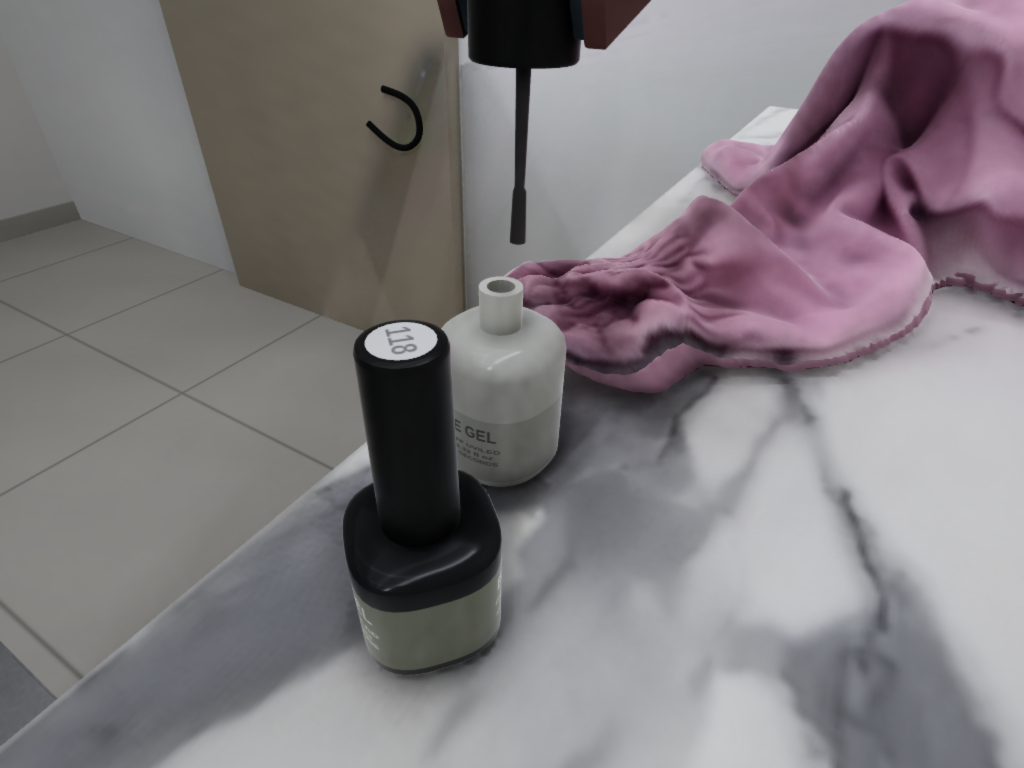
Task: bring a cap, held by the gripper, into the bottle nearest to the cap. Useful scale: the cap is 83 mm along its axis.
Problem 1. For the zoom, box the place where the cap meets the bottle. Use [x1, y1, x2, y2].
[400, 120, 670, 390]
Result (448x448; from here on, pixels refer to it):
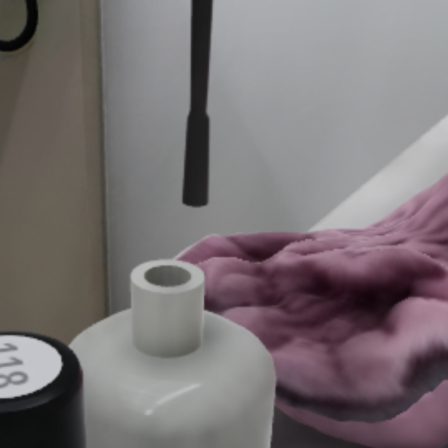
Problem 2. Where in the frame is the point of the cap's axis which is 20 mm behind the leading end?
(200, 57)
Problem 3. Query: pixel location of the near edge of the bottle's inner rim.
(167, 287)
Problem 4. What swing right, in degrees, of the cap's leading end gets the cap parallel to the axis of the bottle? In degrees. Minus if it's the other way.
0
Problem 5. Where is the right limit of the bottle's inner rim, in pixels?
(191, 276)
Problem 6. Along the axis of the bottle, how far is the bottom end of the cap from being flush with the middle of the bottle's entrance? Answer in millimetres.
11.2 mm
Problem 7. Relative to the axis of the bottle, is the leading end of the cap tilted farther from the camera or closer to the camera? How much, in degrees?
0°
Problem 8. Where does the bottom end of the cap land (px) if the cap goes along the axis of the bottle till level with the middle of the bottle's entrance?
(193, 272)
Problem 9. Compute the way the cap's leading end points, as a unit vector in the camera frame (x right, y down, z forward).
[-0.03, 0.81, 0.59]
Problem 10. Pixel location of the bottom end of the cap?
(195, 201)
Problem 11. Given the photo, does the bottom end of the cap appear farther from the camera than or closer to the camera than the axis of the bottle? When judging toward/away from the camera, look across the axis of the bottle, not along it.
farther
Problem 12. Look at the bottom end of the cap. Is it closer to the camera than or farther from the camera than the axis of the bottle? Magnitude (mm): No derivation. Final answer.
farther, 1.4 mm
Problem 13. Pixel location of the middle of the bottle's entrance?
(167, 275)
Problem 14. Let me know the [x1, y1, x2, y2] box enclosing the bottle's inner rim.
[144, 265, 191, 286]
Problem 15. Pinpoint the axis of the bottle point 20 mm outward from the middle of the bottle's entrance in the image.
(168, 144)
